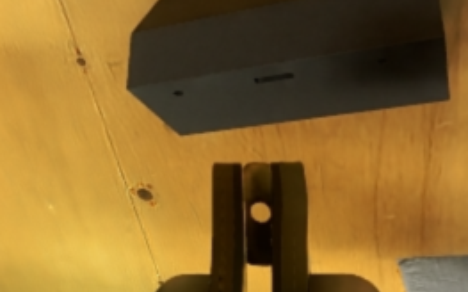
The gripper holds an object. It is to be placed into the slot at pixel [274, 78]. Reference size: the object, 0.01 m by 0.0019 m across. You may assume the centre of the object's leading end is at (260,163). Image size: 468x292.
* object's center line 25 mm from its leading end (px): (261,262)
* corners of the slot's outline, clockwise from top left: (253,78), (292,72), (295,77), (256,83)
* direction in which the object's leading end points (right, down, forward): [0.04, -0.86, 0.51]
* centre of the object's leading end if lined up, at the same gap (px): (277,179)
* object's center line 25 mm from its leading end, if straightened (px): (261,265)
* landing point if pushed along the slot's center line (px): (258,56)
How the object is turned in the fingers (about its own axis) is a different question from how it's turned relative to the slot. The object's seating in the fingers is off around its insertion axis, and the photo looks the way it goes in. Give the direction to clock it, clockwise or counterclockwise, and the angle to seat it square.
counterclockwise, 10°
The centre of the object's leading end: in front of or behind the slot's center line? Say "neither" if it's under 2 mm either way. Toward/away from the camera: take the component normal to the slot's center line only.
in front
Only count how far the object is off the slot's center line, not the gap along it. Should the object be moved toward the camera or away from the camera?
away from the camera
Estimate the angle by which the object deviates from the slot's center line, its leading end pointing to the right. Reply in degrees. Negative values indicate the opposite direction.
0
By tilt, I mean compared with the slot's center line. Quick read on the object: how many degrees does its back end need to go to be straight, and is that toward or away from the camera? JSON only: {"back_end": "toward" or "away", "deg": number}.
{"back_end": "away", "deg": 6}
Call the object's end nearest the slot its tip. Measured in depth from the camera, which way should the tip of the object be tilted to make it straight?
Toward the camera
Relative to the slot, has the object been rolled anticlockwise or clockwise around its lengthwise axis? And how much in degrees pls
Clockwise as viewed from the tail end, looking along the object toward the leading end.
clockwise, 27°
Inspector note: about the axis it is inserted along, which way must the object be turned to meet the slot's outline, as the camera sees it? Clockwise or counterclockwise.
counterclockwise
